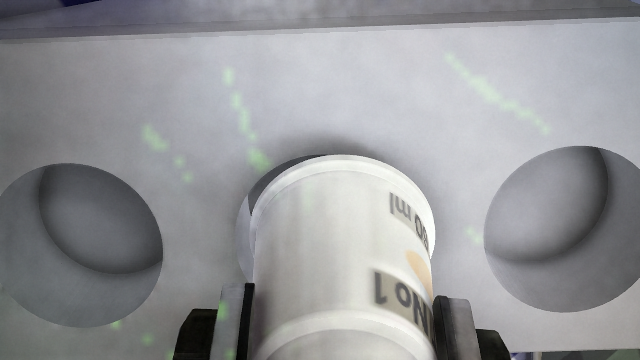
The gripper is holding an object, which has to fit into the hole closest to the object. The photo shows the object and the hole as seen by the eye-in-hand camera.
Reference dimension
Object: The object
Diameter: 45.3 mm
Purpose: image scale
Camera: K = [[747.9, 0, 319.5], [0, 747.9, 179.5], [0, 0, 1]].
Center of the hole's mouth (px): (322, 239)
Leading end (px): (341, 232)
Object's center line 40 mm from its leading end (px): (342, 349)
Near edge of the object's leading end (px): (338, 153)
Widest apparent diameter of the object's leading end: 183 px
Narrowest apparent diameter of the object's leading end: 148 px
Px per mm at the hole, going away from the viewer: 3.6
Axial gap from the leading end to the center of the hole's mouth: 9.8 mm
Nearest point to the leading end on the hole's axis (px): (322, 253)
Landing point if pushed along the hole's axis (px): (340, 219)
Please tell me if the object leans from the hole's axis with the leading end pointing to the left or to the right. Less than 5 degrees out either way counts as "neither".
neither
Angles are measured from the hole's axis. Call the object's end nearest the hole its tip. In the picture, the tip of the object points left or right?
right
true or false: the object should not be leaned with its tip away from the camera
false
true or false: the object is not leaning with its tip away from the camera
true
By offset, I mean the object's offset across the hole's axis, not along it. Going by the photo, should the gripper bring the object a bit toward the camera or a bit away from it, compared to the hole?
A bit away from the camera, 5.4 mm.
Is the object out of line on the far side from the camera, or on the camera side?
On the camera side, 5.4 mm.
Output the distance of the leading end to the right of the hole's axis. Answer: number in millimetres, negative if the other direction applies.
4.9
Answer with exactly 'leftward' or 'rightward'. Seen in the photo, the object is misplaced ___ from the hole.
rightward
